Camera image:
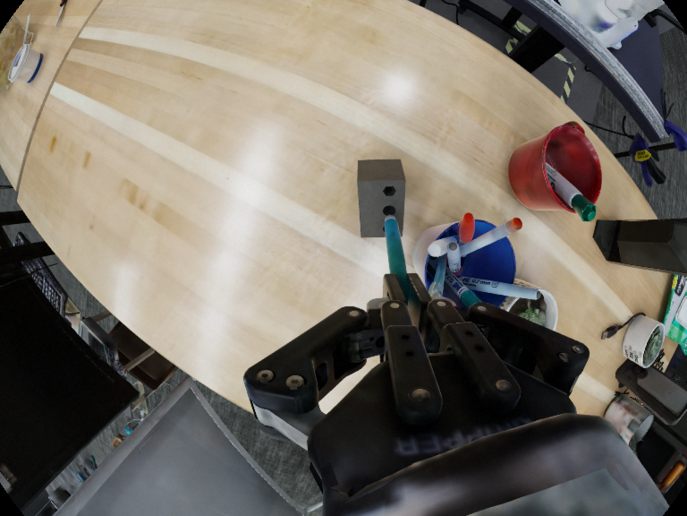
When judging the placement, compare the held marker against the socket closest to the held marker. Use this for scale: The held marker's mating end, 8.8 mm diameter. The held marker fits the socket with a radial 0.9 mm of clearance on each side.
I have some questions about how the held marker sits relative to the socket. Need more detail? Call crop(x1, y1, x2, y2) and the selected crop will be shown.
crop(340, 170, 440, 270)
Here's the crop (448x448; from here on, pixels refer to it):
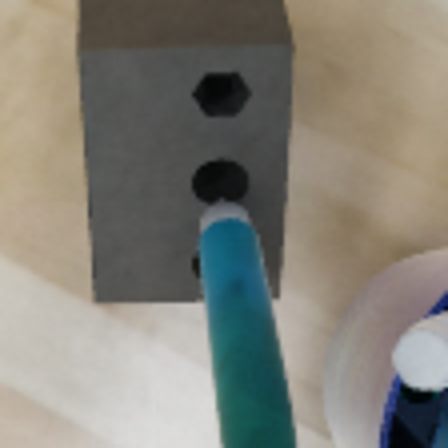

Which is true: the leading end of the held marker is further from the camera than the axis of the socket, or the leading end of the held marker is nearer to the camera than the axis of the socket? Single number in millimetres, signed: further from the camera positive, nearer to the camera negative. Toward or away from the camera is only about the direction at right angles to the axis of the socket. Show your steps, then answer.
Leading end at (221, 200), socket at (220, 183)
Gap along the axis ≈ 1.0 mm
Pushed straight in, it lands at (221, 197)
Its miss has a component of 14.3 px further from the camera
Scale that way ≈ 4.43 px/mm
Offset = 14.3 / 4.43 = 3.2 mm
Final answer: 3.2

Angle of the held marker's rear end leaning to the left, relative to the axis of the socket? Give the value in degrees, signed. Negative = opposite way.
-2

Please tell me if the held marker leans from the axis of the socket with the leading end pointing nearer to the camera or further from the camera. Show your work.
If it were straight, the held marker would be seen about 37° from end-on
It's seen about 31° from end-on
Its rear end leans 37 - 31 = 6° nearer to the camera, so its leading end points further from the camera
Final answer: further
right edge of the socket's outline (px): (250, 180)
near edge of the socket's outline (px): (218, 159)
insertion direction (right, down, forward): [0.06, -0.72, 0.69]
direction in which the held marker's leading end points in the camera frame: [0.05, -0.63, 0.78]
